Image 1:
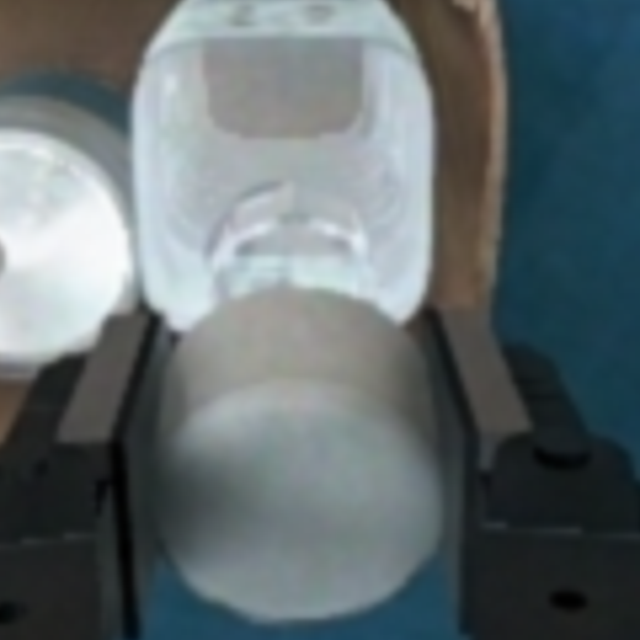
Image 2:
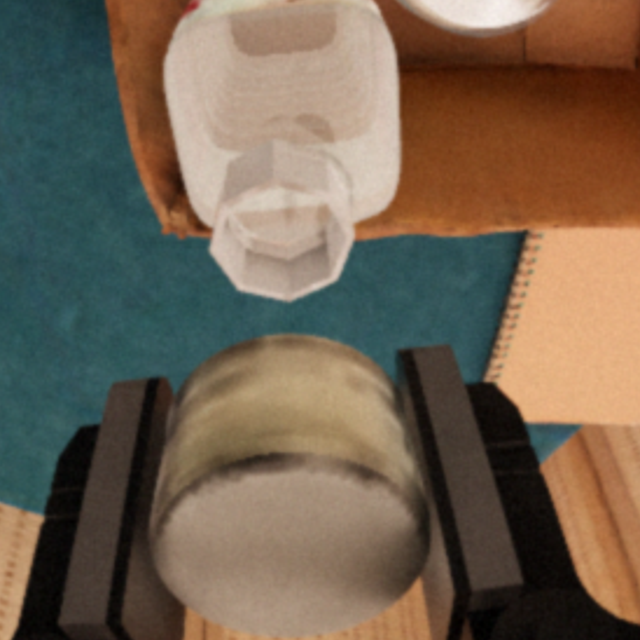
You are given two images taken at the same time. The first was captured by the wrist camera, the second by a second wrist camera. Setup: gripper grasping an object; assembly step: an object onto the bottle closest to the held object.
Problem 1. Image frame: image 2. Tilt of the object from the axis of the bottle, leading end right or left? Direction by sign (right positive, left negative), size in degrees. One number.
0
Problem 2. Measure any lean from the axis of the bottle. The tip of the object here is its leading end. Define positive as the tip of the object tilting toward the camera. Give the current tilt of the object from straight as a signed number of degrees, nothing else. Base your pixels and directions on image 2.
-10
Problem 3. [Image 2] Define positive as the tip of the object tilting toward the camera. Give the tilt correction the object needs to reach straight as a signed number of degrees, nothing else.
10
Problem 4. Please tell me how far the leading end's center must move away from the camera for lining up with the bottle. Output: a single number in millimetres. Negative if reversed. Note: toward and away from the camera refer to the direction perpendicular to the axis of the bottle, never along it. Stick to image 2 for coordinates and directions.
-2.4
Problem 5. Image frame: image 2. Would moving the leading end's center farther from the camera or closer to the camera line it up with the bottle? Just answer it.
closer
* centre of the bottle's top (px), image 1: (294, 295)
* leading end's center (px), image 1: (297, 405)
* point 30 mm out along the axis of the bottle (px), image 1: (296, 373)
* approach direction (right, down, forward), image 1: [-0.02, -0.31, 0.95]
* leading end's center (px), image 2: (288, 440)
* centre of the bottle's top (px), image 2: (281, 242)
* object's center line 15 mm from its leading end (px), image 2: (290, 521)
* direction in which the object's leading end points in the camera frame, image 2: [-0.03, -0.61, 0.79]
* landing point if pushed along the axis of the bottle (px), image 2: (283, 253)
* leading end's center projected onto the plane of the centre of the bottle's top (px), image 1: (294, 280)
